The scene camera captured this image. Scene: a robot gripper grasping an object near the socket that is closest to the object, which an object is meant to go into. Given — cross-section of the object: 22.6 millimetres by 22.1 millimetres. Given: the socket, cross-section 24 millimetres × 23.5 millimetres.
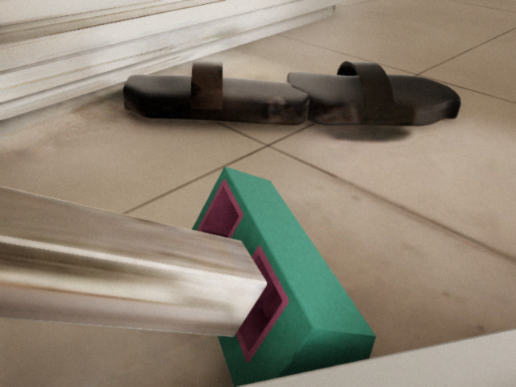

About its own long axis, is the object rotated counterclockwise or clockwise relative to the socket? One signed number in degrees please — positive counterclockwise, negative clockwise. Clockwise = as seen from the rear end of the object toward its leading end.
+2
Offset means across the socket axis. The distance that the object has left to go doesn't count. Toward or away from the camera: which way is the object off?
Toward the camera
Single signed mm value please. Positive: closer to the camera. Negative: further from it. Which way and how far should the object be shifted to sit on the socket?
-5.5
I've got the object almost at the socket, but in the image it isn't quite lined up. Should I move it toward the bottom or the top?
bottom
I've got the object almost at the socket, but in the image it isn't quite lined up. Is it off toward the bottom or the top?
top
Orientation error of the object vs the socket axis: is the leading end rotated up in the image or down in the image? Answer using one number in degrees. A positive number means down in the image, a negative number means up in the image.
0
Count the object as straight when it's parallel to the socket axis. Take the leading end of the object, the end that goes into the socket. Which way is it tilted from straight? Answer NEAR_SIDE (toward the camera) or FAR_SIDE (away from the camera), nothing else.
FAR_SIDE
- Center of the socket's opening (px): (253, 302)
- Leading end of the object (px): (236, 287)
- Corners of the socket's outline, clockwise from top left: (258, 254), (282, 301), (248, 353), (229, 303)
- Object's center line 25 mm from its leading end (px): (168, 276)
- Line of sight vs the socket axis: 57 deg
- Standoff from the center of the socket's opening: 10.8 mm
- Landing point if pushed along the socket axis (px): (264, 291)
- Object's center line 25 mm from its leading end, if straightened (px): (165, 275)
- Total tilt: 4 deg
